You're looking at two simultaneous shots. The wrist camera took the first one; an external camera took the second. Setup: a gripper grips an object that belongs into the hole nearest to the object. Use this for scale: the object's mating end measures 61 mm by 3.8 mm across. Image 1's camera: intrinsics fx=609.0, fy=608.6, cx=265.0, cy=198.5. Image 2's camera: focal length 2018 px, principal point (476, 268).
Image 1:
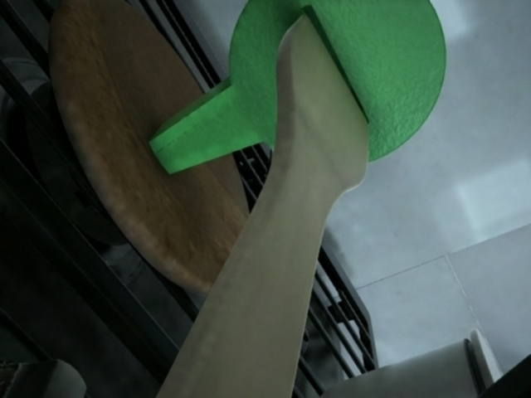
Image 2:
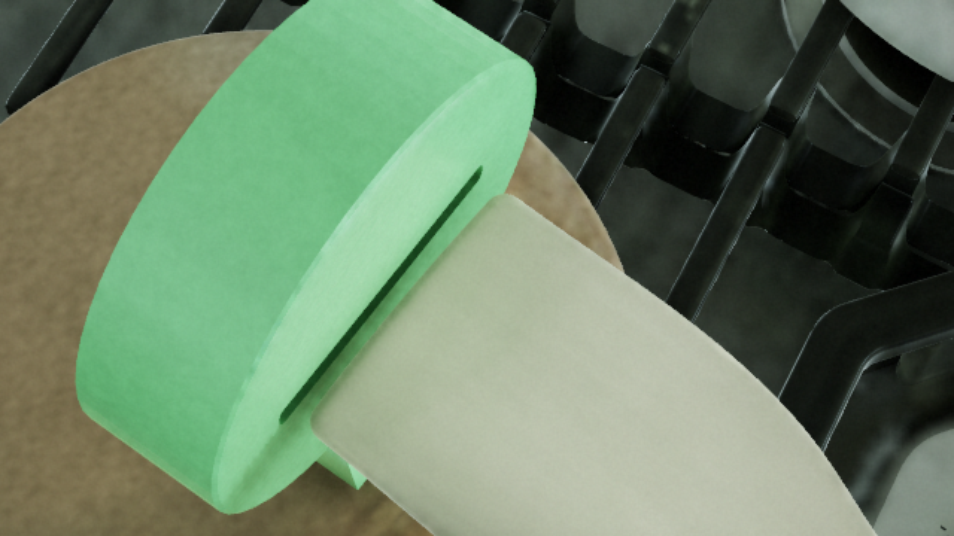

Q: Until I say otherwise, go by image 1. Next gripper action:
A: Tilt the object's rear end 6 degrees right, pivoting on its leading end. Turn it 3 degrees clockwise, as seen from its rear end. Then slide it straight in.
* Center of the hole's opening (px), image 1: (335, 68)
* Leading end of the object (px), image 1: (336, 71)
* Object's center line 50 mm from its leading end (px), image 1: (325, 104)
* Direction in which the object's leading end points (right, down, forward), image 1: [0.18, -0.44, 0.88]
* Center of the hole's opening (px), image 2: (383, 291)
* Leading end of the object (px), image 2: (400, 301)
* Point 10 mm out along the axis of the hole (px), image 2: (427, 321)
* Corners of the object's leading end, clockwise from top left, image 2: (490, 191), (488, 196), (306, 414), (306, 410)
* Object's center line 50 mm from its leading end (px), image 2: (614, 466)
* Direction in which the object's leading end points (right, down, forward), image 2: [-0.79, -0.60, 0.12]
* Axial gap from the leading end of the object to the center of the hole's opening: 3.5 mm
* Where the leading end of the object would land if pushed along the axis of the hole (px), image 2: (384, 290)
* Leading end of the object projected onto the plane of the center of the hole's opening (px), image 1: (335, 69)
